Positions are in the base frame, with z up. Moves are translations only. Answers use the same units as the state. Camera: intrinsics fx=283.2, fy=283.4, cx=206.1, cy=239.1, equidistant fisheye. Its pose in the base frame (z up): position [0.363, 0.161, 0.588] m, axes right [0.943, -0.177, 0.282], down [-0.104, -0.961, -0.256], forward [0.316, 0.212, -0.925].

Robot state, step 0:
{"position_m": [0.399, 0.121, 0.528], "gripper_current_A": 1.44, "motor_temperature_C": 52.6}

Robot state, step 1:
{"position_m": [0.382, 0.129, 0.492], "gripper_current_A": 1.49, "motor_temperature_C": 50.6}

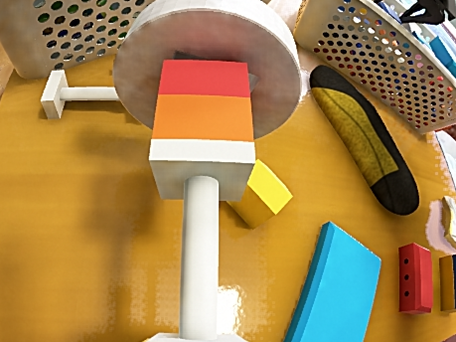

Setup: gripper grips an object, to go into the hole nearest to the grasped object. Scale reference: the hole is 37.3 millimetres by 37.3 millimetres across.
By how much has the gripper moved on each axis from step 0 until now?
[-0.017, 0.008, -0.036]
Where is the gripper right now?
[0.382, 0.129, 0.492]
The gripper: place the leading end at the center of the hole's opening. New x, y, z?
[0.385, 0.133, 0.486]
